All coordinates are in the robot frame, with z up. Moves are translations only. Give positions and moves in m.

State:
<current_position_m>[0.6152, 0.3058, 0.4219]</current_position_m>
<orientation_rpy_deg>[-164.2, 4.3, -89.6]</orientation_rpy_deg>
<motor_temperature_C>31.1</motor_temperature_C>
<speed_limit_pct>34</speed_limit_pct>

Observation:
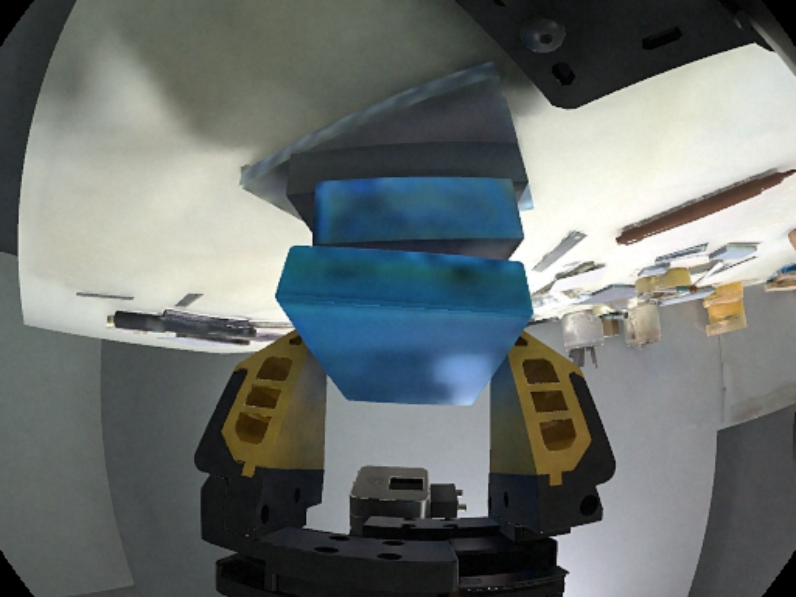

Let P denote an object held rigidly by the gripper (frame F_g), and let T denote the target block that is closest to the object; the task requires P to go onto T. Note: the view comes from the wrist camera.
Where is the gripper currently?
[0.6152, 0.3058, 0.4219]
